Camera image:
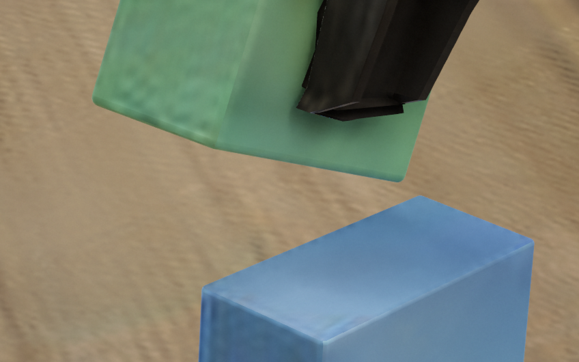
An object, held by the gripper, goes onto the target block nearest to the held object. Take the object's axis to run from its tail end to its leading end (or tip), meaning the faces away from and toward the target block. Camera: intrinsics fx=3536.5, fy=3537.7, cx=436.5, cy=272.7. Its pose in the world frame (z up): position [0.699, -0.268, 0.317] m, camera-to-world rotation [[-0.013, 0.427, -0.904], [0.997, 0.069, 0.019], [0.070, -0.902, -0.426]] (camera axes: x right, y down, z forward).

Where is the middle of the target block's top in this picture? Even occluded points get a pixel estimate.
[371, 262]

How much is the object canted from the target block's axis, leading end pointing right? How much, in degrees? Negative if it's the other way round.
-13.3

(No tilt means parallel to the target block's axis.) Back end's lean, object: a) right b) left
a

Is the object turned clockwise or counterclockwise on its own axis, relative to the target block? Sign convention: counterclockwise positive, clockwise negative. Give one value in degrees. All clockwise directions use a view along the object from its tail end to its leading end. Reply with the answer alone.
0.8

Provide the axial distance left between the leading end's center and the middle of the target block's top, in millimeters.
16.1 mm

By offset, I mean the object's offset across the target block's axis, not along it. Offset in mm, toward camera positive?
-10.4 mm

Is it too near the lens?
No

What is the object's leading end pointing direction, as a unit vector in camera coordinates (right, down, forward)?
[-0.29, 0.95, 0.10]

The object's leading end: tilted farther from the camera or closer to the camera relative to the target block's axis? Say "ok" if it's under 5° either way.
Closer

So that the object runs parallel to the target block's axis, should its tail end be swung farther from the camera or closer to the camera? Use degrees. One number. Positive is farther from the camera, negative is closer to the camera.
-19.0

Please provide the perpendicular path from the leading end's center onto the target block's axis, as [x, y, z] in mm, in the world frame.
[10.0, 22.4, 0.0]

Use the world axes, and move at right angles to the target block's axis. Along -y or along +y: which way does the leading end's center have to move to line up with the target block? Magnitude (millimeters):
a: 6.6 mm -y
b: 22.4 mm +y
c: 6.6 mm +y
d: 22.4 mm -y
b

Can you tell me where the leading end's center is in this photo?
[250, 145]

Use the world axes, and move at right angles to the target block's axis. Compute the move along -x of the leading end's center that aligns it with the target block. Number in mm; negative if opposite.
-10.0

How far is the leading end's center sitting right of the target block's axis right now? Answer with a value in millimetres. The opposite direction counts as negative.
-22.2

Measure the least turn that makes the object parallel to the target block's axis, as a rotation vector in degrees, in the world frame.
[13, 19, 0]
